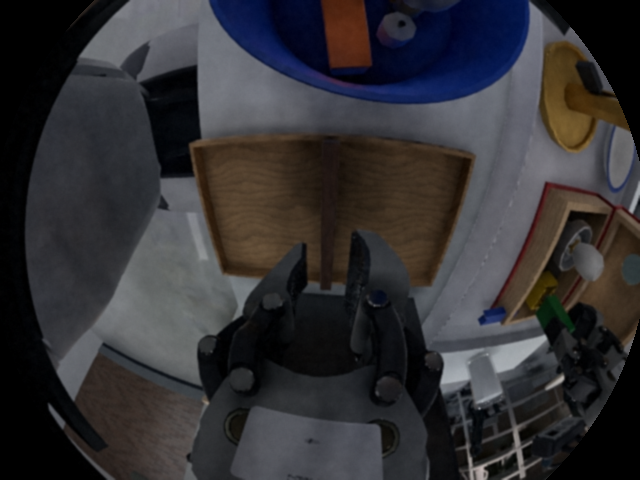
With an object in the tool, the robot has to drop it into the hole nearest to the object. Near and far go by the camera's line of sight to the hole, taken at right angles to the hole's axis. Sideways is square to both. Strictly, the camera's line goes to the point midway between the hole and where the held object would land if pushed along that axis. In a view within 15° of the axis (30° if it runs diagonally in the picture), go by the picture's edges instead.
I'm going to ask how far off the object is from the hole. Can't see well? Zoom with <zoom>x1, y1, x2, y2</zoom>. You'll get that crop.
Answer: <zoom>500, 260, 600, 360</zoom>
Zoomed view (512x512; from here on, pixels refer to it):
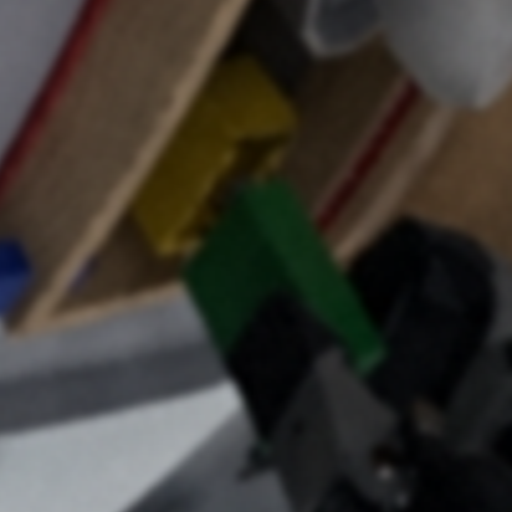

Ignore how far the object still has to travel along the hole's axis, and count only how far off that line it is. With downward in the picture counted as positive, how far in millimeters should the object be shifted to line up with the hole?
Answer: -3.3 mm

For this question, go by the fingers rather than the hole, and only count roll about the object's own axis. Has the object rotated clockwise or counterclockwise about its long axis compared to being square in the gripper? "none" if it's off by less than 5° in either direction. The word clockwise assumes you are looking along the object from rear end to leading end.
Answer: none

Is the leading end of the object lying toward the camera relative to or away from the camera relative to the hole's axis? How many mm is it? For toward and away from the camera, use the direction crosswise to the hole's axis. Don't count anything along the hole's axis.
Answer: Hard to tell from this view: somewhere between 4.0 mm toward and 11.0 mm away. I'd look again from closer, or from another side.

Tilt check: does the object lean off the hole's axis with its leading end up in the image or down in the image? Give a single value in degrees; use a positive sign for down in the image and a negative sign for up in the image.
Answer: -1.1
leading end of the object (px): [222, 202]
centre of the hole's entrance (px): [231, 191]
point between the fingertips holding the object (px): [283, 312]
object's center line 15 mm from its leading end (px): [251, 251]
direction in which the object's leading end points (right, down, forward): [0.10, -0.58, 0.81]
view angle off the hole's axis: 68.7°
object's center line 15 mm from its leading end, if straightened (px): [252, 251]
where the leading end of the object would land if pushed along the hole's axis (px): [220, 199]
